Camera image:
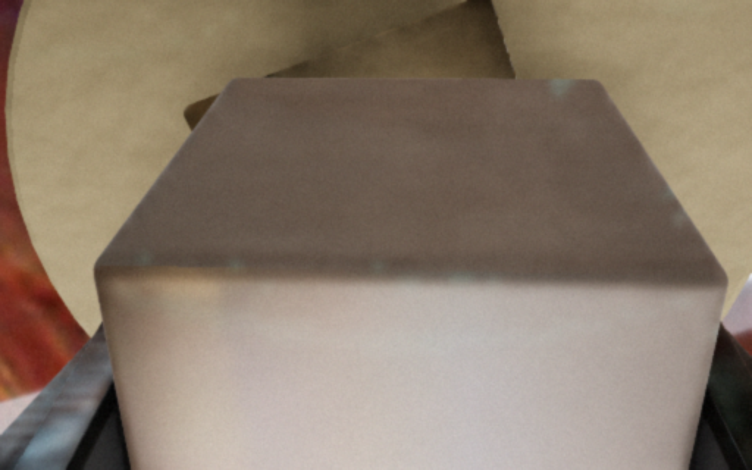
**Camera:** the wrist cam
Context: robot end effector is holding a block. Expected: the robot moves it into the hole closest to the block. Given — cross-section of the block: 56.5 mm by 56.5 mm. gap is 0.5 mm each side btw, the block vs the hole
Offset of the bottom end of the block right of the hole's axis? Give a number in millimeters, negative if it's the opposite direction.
4.7
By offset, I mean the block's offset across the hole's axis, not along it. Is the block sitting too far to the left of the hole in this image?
No
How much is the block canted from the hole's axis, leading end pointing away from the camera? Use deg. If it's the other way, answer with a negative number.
1
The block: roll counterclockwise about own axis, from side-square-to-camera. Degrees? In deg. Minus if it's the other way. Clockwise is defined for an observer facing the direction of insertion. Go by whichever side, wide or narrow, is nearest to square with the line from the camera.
1
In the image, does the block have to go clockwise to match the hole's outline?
No.
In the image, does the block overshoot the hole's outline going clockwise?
Yes.
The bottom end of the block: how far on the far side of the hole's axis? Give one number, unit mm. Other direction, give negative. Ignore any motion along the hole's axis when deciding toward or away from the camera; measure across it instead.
-0.3
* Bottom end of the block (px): (411, 241)
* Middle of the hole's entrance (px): (387, 196)
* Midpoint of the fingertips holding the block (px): (406, 348)
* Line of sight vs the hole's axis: 25°
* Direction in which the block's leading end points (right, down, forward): [0.05, -0.46, 0.89]
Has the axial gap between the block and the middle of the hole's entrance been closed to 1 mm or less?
No
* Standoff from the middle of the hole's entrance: 17.7 mm
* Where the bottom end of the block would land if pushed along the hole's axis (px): (412, 196)
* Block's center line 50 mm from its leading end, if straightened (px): (406, 454)
